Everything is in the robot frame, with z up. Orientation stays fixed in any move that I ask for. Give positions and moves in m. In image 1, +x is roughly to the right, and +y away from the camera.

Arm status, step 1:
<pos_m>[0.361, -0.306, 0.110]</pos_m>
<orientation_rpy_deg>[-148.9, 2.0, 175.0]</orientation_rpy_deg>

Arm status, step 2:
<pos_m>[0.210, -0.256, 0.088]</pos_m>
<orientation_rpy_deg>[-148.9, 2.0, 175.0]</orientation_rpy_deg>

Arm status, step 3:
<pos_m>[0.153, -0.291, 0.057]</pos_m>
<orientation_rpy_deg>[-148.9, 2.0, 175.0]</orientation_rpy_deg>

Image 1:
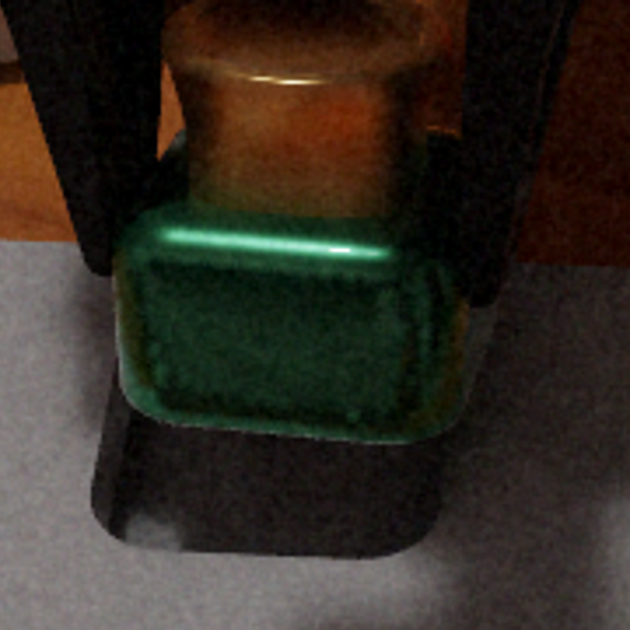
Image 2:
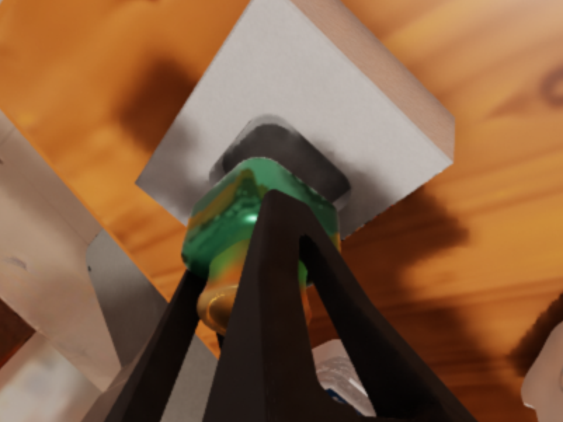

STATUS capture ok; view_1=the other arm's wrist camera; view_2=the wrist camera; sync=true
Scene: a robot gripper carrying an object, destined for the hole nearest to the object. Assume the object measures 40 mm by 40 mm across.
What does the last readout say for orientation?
[-148.9, 2.0, 175.0]
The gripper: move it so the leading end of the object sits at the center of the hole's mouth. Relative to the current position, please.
[-0.005, -0.002, -0.008]
